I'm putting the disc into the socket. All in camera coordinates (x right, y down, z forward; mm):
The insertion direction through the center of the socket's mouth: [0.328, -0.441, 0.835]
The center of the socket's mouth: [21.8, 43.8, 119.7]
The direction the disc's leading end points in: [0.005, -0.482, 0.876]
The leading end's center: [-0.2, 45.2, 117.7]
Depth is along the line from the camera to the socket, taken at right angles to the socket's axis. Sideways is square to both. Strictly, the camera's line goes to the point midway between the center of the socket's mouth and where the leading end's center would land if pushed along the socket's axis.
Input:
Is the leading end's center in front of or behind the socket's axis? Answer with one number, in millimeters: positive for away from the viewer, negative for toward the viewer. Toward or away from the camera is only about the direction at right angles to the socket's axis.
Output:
4
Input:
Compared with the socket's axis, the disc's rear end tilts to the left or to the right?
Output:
right
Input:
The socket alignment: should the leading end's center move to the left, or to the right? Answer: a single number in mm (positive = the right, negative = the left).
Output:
20
